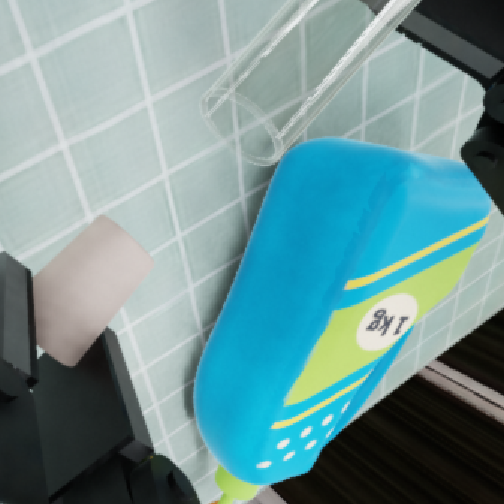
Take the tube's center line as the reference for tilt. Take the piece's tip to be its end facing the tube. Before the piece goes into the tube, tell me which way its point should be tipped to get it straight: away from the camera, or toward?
Away

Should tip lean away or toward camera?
away

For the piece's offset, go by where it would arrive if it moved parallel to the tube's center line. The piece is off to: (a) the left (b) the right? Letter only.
a

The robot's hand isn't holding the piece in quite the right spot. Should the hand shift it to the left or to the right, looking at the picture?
It should shift it to the right.

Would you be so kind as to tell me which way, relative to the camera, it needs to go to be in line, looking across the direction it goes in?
Toward the camera
